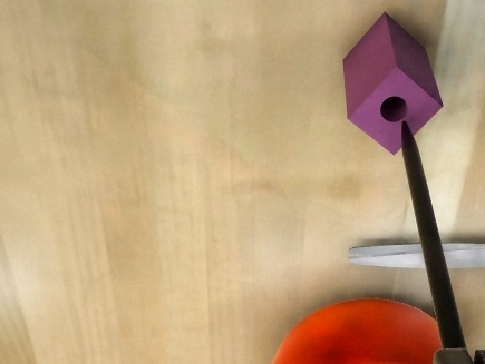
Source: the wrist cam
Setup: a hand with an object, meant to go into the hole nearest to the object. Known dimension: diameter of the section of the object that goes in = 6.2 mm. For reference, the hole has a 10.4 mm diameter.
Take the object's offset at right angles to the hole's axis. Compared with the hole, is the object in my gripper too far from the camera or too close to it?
It's too far from the camera.

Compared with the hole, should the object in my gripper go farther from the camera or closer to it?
It should go closer to the camera.

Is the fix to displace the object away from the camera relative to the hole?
No

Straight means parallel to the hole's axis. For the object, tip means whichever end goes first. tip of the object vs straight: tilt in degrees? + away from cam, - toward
-2°

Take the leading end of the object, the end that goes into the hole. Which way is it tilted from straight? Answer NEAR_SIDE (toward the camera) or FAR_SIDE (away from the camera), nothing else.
NEAR_SIDE

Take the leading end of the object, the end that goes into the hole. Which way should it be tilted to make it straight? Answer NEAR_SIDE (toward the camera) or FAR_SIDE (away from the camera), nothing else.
FAR_SIDE

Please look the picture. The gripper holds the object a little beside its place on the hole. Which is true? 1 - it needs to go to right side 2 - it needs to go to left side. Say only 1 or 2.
2

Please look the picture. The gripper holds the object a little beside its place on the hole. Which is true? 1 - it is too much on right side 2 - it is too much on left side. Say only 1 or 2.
1
